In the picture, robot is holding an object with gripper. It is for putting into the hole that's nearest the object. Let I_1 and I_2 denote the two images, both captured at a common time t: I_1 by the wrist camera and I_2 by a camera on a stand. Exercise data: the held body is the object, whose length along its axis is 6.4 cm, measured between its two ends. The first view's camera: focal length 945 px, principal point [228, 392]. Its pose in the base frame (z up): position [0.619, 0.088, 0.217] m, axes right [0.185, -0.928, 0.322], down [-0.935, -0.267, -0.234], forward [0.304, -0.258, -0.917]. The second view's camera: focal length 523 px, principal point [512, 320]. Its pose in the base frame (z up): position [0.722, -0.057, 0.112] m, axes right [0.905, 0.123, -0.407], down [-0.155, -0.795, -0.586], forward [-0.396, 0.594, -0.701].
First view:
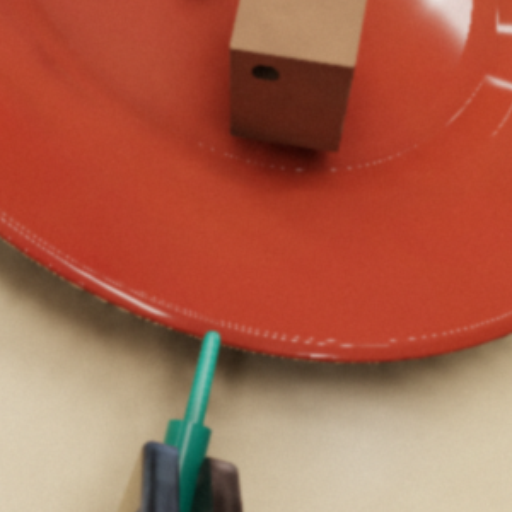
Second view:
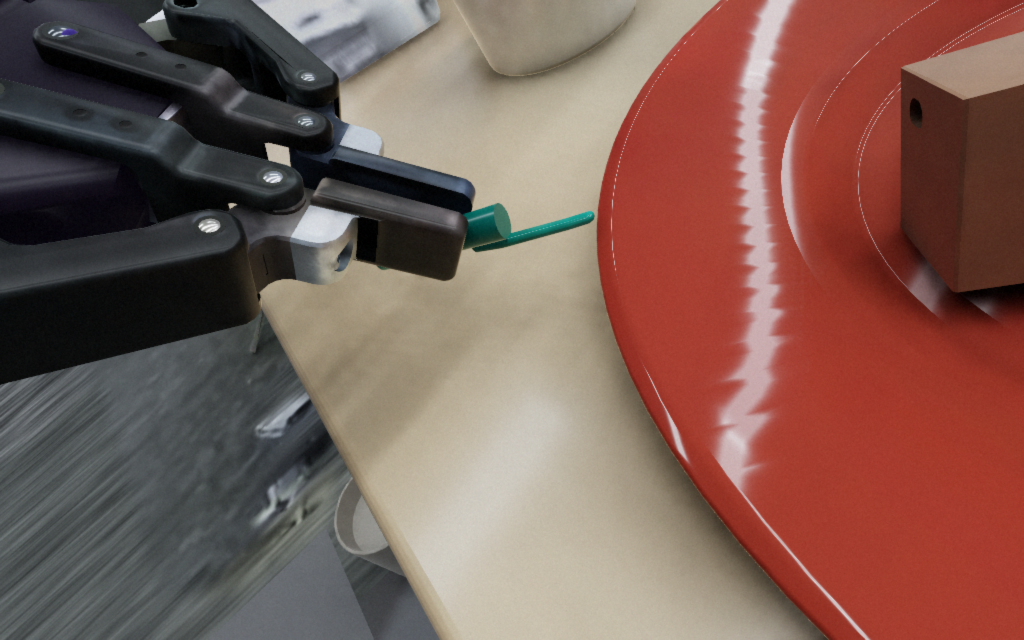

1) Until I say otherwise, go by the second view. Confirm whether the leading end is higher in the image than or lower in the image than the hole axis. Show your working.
Leading end at [594, 215], hole at [915, 112]
Gap along the axis ≈ 64.5 mm
Pushed straight in, it lands at [915, 137]
Its miss has a component of 24.3 px toward the bottom of the picture
Scale that way ≈ 5.34 px/mm
Offset = 24.3 / 5.34 = 4.6 mm
Answer: Lower

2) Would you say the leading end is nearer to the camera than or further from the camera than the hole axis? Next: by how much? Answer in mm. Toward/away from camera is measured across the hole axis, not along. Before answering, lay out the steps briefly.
The second view: leading end at [594, 215], hole at [915, 112]
The first view: leading end at [213, 332], hole at [265, 72]
Let g be the gap along the axis, d the offset away from the second view's camera, and s the offset downward in the second view
s ≈ 4.6 mm
In the second view it looks 62.4 mm out along the axis: 0.96 g + 0.28 d = 62.4
In the first view it looks 0.5 mm across the axis (right is positive): -0.91 d + 0.42 s = 0.5
Solving: g = 64.5 mm, d = 1.6 mm
Answer: Further, 1.6 mm

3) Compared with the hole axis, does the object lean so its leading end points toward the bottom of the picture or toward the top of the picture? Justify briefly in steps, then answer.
Leading end at [594, 215]
50 mm back along its center line: [426, 261]
If it were straight, that would be at [421, 257]
The difference has a component of 5.4 px toward the bottom of the picture
At about 3.58 px/mm, that's 5.4 / 3.58 = 1.5 mm
Its tail end leans asin(1.5 / 50) = 2° that way, so its leading end points toward the top of the picture
Answer: Up

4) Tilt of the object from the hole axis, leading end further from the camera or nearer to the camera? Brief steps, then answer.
Leading end at [594, 215]
50 mm back along its center line: [426, 261]
If it were straight, that would be at [421, 257]
The difference has a component of 3.3 px further from the camera
At about 1.86 px/mm, that's 3.3 / 1.86 = 1.8 mm
Its tail end leans asin(1.8 / 50) = 2° that way, so its leading end points nearer to the camera
Answer: Nearer
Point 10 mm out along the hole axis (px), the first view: [258, 108]
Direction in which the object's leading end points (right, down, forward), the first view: [0.21, -0.94, 0.26]
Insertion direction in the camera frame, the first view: [0.18, -0.93, 0.30]
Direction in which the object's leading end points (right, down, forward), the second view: [0.88, -0.17, -0.43]
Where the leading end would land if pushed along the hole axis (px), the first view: [264, 85]
